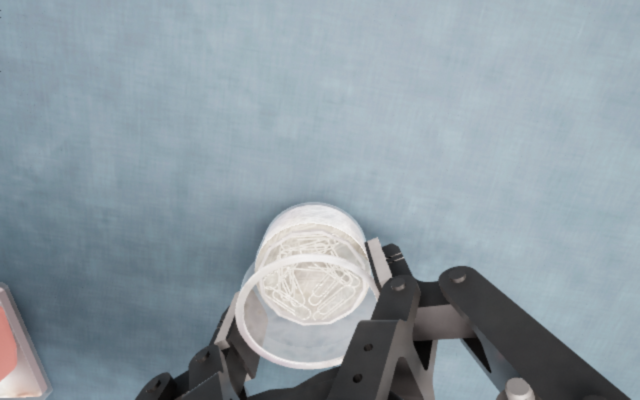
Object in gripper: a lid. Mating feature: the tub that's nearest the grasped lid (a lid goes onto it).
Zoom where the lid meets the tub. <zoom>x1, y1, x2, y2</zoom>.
<zoom>160, 140, 400, 380</zoom>
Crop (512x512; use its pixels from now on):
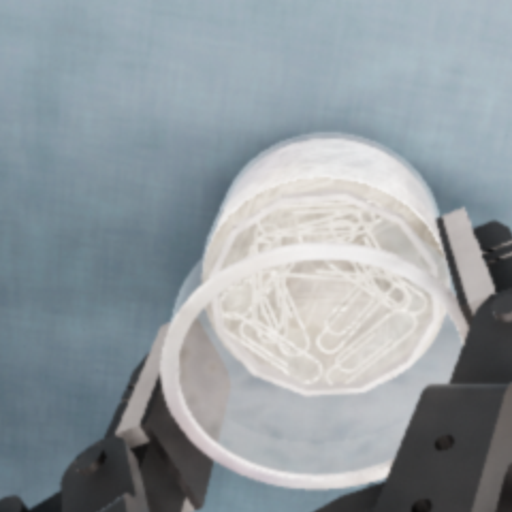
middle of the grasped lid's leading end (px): (321, 336)
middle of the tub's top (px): (324, 300)
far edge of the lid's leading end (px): (311, 442)
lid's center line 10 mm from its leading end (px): (322, 372)
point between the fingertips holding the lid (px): (328, 304)
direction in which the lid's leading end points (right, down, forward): [-0.04, -0.42, 0.91]
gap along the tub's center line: 18.4 mm
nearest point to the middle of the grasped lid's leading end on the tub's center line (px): (320, 349)
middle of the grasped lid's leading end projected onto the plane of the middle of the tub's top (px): (325, 288)

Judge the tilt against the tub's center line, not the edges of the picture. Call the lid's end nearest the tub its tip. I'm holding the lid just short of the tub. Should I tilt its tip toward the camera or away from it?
Away from the camera.

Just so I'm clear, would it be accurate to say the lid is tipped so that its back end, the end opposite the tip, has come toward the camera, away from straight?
No

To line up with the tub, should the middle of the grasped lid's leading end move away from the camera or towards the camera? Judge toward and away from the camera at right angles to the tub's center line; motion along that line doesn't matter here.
away

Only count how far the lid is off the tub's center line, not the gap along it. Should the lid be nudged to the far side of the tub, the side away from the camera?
Yes

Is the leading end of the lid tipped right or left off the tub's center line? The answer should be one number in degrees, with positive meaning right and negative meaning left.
-4

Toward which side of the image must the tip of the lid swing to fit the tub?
Right
